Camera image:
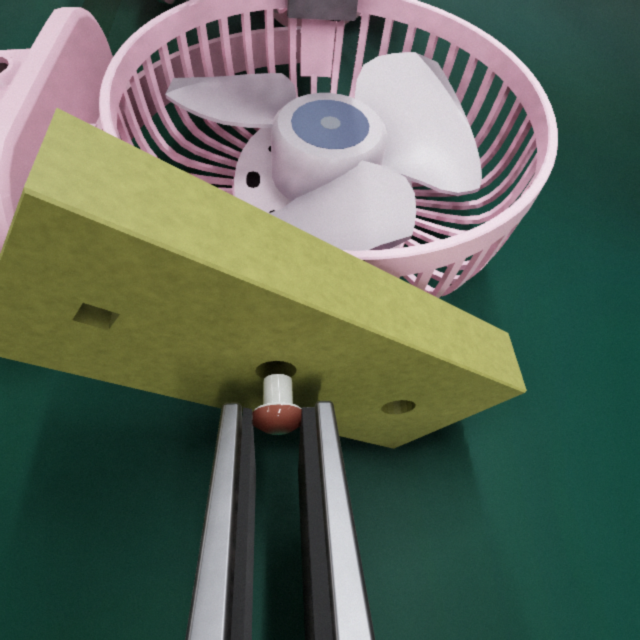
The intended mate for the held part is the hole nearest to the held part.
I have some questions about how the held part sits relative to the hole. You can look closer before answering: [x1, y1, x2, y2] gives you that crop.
[200, 330, 330, 460]
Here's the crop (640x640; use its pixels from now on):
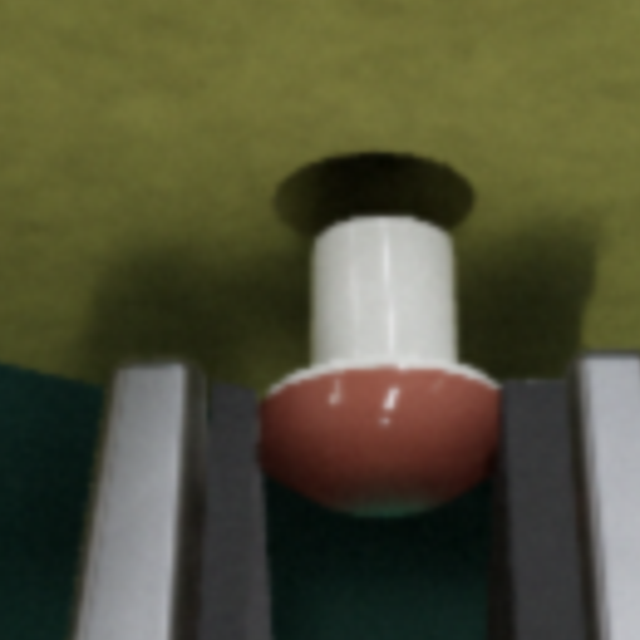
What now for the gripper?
Shift the held part 2 mm to the far side. Then push it straight in.
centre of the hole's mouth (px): [374, 201]
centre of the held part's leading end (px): [383, 249]
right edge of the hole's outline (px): [476, 199]
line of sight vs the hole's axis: 62°
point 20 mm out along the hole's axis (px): [377, 593]
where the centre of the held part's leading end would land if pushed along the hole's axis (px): [382, 186]
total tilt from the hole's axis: 0°
